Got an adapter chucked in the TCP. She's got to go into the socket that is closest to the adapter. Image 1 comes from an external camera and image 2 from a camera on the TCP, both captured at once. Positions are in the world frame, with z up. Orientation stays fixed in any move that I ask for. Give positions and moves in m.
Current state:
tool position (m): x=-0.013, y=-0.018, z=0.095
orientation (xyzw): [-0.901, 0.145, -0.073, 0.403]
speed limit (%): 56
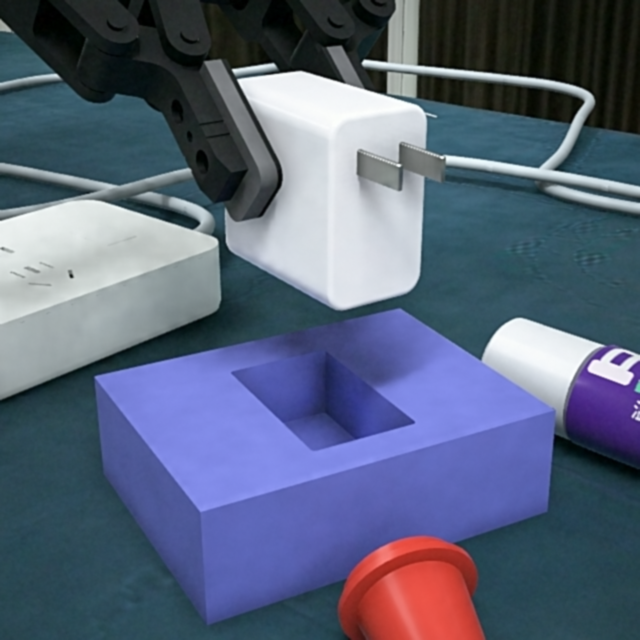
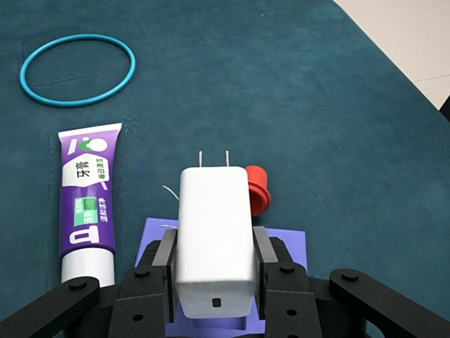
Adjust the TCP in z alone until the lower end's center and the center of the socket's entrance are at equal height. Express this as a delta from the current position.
x=0.000, y=0.000, z=-0.035
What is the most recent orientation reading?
[-0.901, 0.145, -0.073, 0.403]
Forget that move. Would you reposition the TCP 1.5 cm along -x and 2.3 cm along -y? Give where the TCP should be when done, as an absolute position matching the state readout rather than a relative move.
x=-0.028, y=-0.041, z=0.095
